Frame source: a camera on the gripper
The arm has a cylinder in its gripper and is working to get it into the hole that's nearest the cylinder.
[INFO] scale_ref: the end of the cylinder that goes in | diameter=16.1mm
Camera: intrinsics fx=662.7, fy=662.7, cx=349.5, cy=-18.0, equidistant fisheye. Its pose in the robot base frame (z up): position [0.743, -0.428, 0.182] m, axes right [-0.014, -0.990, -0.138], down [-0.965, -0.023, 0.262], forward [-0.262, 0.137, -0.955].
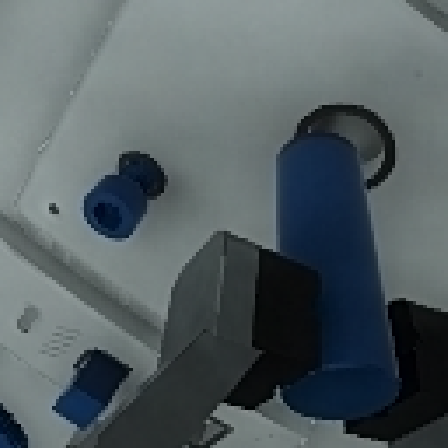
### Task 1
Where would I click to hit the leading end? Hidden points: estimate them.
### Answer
(318, 162)
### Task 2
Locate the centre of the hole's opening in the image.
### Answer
(344, 149)
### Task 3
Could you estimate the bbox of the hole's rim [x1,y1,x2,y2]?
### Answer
[304, 113, 385, 184]
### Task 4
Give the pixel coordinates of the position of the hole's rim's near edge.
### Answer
(355, 115)
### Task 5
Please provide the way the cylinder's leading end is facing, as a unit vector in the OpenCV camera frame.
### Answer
[-0.09, -0.43, 0.90]
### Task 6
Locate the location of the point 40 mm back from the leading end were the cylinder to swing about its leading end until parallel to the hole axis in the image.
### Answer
(266, 306)
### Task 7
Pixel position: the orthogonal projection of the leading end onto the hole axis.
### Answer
(333, 185)
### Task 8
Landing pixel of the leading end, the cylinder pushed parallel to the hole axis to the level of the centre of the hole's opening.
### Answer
(331, 128)
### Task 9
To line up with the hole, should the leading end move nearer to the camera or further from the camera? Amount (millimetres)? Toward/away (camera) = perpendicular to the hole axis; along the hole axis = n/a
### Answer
further, 4.0 mm
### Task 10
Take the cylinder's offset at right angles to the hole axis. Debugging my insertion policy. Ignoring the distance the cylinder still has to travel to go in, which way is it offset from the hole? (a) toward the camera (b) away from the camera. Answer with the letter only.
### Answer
a
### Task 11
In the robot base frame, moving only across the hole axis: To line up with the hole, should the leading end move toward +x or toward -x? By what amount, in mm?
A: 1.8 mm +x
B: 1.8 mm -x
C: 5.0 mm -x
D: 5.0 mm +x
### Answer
C
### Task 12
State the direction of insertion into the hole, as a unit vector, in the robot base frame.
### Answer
[0.00, 0.00, -1.00]
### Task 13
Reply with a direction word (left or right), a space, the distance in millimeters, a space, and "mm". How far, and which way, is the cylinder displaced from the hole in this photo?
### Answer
left 4.0 mm
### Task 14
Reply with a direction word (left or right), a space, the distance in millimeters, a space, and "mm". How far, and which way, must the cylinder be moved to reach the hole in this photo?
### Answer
right 4.0 mm
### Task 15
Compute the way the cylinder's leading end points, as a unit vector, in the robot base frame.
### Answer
[0.18, 0.22, -0.96]
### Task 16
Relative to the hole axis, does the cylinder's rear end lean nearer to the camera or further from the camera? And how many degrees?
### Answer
further, 6°
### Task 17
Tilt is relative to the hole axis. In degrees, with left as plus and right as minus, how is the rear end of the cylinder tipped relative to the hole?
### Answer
-15°
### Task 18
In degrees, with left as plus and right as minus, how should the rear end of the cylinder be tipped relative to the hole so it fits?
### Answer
+15°
